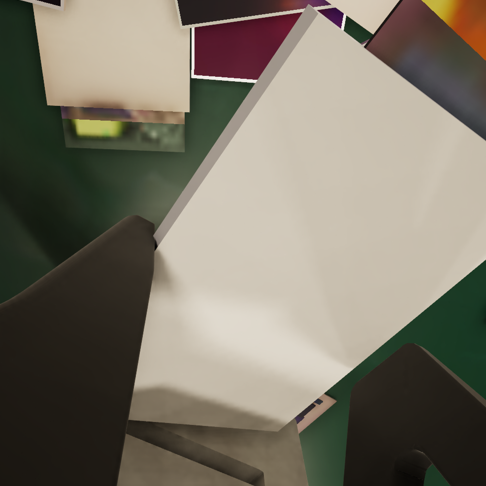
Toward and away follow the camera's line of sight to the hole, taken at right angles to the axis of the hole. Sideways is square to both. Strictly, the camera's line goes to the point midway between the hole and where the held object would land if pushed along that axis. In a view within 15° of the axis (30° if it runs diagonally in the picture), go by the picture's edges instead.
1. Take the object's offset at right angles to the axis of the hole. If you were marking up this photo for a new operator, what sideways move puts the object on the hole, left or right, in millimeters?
Right, 2.5 mm
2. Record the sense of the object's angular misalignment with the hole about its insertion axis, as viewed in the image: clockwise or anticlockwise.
anticlockwise
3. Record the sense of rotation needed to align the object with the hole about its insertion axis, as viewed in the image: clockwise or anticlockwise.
clockwise
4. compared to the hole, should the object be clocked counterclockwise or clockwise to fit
clockwise
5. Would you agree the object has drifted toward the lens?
Yes
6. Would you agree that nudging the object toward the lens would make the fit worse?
Yes
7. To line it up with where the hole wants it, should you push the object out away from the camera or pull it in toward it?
Push out
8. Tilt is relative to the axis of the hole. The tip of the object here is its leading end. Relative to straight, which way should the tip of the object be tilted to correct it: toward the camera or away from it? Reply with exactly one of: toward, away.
toward
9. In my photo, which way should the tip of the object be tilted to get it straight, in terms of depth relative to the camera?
Toward the camera
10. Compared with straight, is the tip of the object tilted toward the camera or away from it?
The tip is tilted 8° away from the camera.
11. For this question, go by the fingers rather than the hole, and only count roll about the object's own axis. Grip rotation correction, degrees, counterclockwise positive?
-16°
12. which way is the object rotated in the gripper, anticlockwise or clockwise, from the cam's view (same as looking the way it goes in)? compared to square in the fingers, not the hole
anticlockwise
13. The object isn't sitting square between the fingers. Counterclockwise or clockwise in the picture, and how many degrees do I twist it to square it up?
Clockwise, 16°
